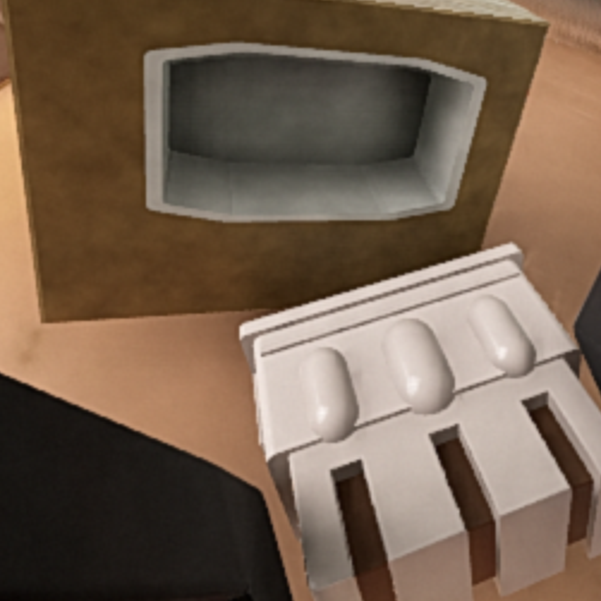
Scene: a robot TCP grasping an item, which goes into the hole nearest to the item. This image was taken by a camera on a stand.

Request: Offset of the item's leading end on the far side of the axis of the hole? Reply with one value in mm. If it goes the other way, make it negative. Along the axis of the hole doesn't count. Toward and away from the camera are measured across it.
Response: +29.3
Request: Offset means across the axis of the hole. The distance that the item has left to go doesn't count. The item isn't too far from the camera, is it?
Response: Yes, it is.
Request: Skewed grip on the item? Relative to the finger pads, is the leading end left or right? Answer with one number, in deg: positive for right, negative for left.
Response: +1
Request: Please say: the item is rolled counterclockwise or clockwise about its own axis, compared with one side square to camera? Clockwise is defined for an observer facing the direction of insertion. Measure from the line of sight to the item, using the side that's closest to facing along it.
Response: clockwise
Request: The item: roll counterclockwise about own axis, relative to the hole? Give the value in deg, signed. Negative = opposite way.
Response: +17
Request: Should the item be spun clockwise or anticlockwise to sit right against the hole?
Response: clockwise
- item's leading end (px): (391, 328)
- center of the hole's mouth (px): (323, 142)
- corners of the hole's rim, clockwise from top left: (161, 44), (477, 71), (441, 213), (161, 215)
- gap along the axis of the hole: 11.6 mm
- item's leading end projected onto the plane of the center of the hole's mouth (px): (373, 279)
